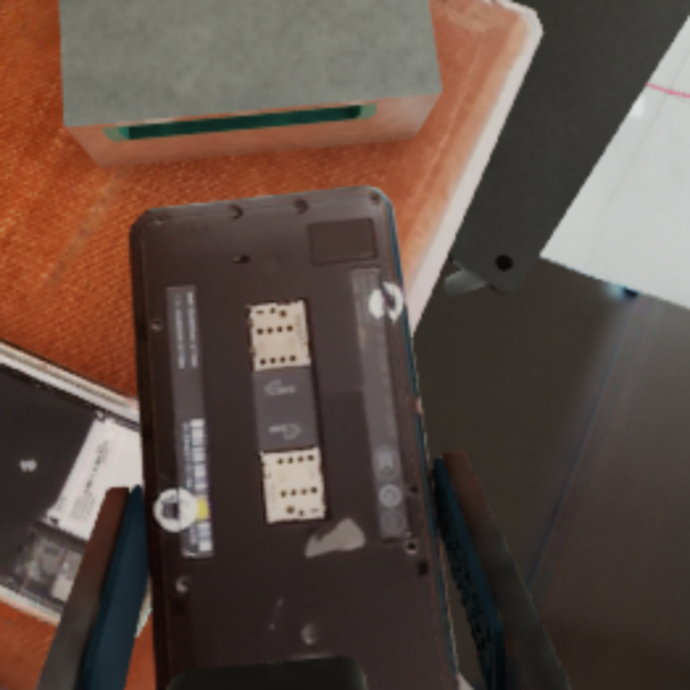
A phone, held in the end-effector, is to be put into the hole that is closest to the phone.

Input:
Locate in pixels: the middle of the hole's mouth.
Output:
(241, 122)
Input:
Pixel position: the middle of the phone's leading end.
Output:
(258, 199)
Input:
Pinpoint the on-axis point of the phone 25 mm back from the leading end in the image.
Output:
(267, 288)
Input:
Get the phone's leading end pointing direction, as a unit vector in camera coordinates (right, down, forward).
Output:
[-0.11, -0.97, 0.21]
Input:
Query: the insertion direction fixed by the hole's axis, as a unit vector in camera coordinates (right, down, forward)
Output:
[-0.10, -0.97, 0.21]
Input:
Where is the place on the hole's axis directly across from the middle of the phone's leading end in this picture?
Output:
(250, 217)
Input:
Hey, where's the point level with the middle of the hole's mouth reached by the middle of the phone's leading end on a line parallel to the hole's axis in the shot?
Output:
(248, 95)
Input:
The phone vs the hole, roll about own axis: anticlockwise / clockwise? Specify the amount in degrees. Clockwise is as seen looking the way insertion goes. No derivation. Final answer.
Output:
anticlockwise, 2°
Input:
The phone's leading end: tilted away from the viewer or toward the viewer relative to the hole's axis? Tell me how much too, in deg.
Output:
0°
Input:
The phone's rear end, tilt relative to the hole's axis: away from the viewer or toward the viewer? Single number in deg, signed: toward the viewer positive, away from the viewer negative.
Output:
0
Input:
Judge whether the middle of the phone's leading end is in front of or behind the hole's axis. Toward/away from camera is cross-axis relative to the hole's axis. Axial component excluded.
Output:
in front
